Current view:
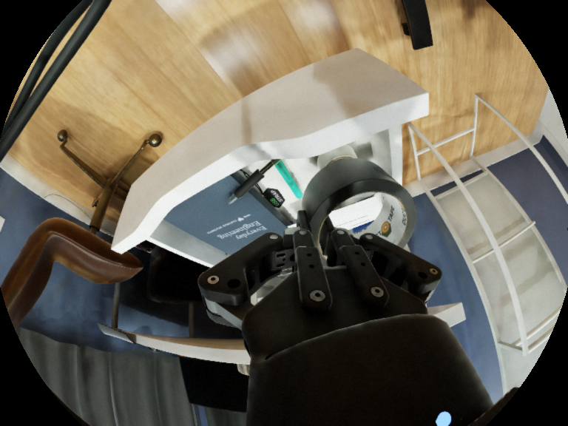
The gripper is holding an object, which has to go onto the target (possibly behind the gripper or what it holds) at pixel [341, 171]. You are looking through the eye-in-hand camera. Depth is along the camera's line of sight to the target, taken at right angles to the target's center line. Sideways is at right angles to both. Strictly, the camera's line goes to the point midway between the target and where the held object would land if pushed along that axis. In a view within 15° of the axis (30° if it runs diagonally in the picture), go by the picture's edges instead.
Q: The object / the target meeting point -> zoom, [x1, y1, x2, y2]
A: [270, 140, 420, 290]
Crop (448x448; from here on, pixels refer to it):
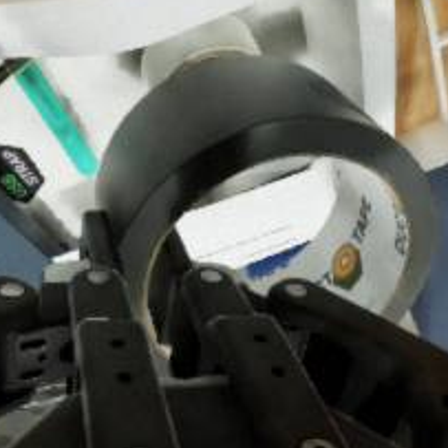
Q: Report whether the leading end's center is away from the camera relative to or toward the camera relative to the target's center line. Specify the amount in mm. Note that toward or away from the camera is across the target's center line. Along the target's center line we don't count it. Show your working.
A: Leading end at (237, 192), target at (212, 93)
Gap along the axis ≈ 48.4 mm
Pushed straight on, it lands at (198, 89)
Its miss has a component of 8.9 px toward the camera
Scale that way ≈ 1.69 px/mm
Offset = 8.9 / 1.69 = 5.3 mm
Answer: toward, 5.3 mm
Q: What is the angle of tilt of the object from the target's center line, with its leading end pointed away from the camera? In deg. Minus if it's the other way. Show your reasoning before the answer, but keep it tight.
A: If it were straight, the object would be seen about 59° from end-on
It's seen about 35° from end-on
Its rear end leans 59 - 35 = 24° toward the camera, so its leading end points away from the camera
Answer: 24
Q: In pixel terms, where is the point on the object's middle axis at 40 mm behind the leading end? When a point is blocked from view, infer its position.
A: (274, 263)
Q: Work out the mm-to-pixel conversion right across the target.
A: 2.5
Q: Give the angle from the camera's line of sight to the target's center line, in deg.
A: 50°
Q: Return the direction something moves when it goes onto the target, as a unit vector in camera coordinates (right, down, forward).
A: [-0.12, -0.83, 0.54]
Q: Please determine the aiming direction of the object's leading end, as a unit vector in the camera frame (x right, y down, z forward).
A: [-0.01, -0.54, 0.84]
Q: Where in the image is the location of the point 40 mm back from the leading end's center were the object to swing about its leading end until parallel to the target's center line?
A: (272, 298)
